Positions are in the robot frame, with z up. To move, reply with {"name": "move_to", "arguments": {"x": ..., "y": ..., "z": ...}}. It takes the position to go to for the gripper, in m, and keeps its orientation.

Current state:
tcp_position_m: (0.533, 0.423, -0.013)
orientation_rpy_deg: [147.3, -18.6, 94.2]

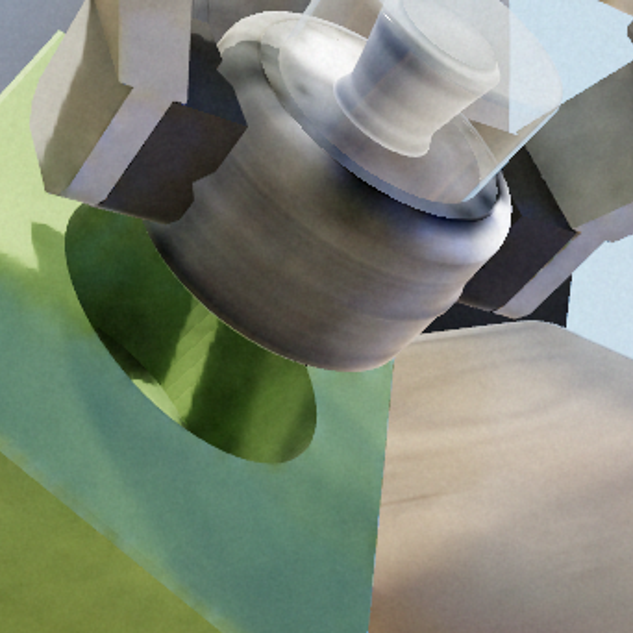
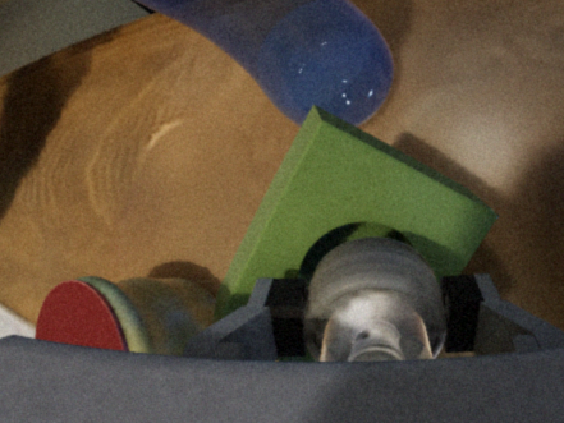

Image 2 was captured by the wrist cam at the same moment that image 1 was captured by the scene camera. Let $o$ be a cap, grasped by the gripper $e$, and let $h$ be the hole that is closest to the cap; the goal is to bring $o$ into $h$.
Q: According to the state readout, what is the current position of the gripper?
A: (0.533, 0.423, -0.013)
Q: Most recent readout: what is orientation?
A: [147.3, -18.6, 94.2]
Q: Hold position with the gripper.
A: {"name": "move_to", "arguments": {"x": 0.533, "y": 0.423, "z": -0.013}}
